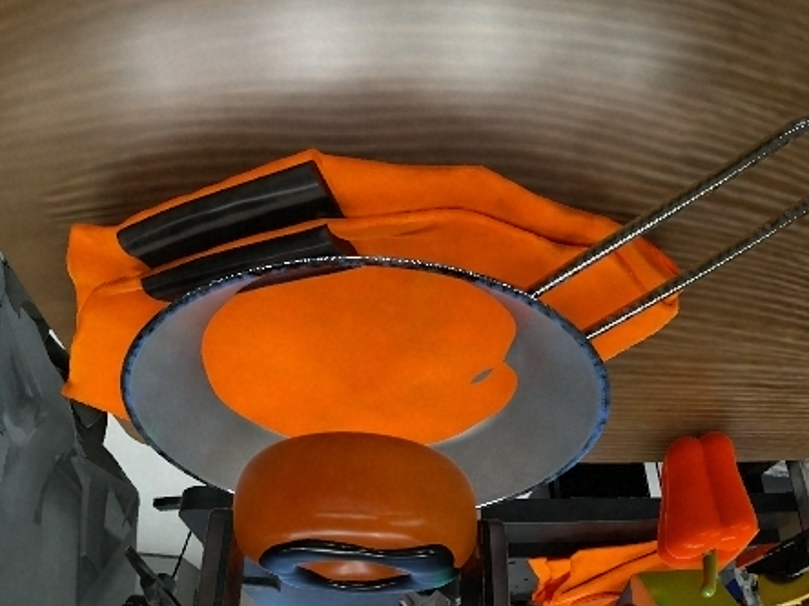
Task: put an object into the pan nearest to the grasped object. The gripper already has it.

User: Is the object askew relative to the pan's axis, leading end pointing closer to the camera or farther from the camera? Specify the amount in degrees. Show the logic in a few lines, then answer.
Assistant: If it were straight, the object would be seen about 66° from end-on
It's seen about 67° from end-on
Its tail end leans 67 - 66 = 1° farther from the camera, so its leading end points closer to the camera
Answer: closer, 1°

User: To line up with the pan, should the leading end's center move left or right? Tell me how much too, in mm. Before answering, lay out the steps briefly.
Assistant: Leading end at (357, 476), pan at (364, 438)
Gap along the axis ≈ 14.6 mm
Pushed straight in, it lands at (360, 427)
Its miss has a component of 4.8 px left
Scale that way ≈ 3.63 px/mm
Offset = 4.8 / 3.63 = 1.3 mm
Answer: right, 1.3 mm

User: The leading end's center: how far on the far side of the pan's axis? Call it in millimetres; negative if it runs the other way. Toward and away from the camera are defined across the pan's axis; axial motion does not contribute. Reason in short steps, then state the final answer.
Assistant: Leading end at (357, 476), pan at (364, 438)
Gap along the axis ≈ 14.6 mm
Pushed straight in, it lands at (360, 427)
Its miss has a component of 11.7 px closer to the camera
Scale that way ≈ 1.73 px/mm
Offset = 11.7 / 1.73 = 6.8 mm
Answer: -6.8
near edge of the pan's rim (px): (373, 267)
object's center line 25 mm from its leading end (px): (353, 571)
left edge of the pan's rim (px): (143, 426)
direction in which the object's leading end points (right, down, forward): [0.05, -0.86, 0.51]
